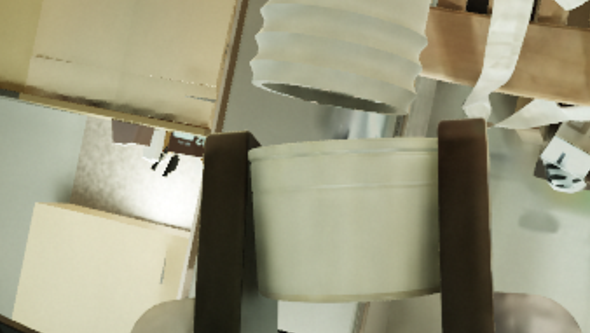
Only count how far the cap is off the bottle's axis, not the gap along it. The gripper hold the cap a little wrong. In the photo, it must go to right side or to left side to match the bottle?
Left side

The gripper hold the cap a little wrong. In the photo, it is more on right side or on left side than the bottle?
Right side

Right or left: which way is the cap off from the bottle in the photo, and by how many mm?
Right, 4 mm

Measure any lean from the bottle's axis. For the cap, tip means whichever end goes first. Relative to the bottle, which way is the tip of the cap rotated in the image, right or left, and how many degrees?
Left, 14.4 degrees
